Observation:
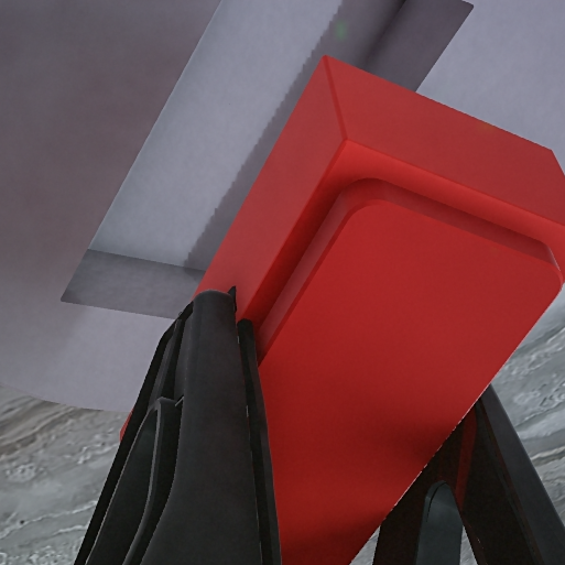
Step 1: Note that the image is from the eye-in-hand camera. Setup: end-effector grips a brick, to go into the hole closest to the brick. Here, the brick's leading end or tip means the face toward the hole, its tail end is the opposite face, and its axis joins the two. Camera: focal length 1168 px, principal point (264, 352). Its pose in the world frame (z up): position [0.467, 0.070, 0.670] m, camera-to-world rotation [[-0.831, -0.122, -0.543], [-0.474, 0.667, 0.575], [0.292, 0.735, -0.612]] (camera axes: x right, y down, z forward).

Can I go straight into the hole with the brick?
Not yet. Swing the brick's tail end 9° right and 14° away from the camera, pivoting on its leading end. Twist it 2° clockwise, as seen from its tail end. Move the brick 2 mm away from the camera. Then push it straight in.
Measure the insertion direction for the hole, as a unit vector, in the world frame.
[0.00, 0.00, -1.00]
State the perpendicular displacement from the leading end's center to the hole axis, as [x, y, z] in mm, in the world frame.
[-1.3, 1.1, 0.0]
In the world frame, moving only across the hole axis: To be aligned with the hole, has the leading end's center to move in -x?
Yes
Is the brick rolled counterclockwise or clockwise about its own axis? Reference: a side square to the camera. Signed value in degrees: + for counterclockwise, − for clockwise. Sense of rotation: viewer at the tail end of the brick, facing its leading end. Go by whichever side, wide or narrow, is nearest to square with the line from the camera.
-35
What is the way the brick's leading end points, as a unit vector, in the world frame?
[-0.28, 0.04, -0.96]
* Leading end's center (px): (318, 302)
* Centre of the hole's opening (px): (255, 161)
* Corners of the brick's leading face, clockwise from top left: (323, 52), (553, 150), (315, 487), (119, 432)
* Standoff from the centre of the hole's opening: 31 mm
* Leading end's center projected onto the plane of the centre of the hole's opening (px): (251, 154)
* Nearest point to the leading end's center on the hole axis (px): (322, 309)
